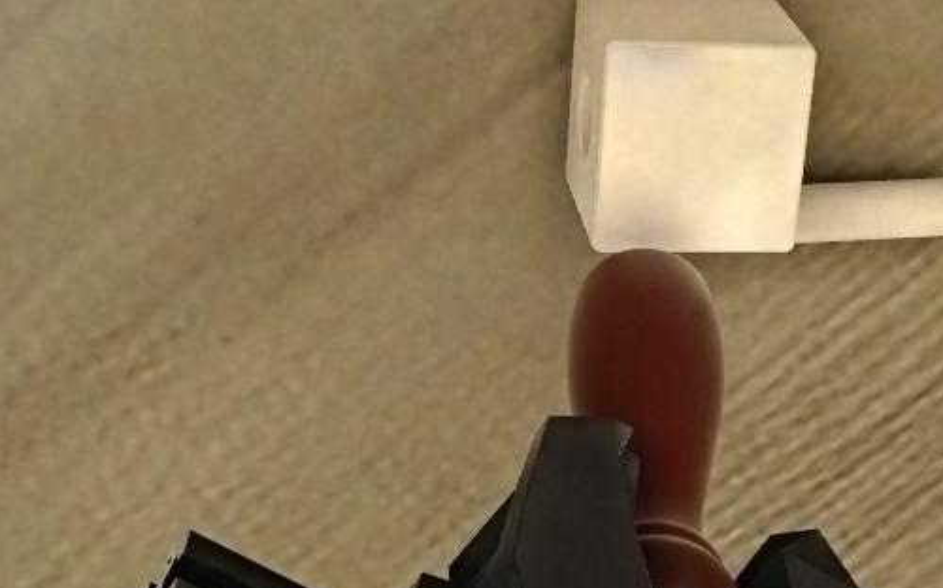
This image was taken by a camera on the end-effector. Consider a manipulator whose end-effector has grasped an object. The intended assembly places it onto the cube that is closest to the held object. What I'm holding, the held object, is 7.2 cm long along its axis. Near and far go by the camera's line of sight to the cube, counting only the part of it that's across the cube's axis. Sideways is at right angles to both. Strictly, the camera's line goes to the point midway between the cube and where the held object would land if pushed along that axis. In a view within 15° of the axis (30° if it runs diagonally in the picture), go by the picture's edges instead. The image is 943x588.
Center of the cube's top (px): [704, 154]
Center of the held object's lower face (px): [643, 305]
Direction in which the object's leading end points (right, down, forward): [-0.03, -0.48, 0.87]
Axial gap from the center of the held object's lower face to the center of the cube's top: 22 mm
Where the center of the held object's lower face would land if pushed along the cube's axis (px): [615, 234]

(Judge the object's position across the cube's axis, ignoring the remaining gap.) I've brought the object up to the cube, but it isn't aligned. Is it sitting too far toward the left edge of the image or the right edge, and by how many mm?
The left edge, 16 mm

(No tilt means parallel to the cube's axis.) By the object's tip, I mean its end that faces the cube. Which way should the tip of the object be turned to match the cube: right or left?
Left

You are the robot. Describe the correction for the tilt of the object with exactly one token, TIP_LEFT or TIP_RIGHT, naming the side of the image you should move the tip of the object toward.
TIP_LEFT

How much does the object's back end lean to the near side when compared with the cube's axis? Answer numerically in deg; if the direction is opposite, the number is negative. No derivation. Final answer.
-0.1

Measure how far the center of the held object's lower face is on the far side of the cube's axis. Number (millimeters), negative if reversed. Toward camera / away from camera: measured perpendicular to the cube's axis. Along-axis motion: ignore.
5

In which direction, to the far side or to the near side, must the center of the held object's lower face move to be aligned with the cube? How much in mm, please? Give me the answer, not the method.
Near side, 5 mm
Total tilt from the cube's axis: 9.7 degrees
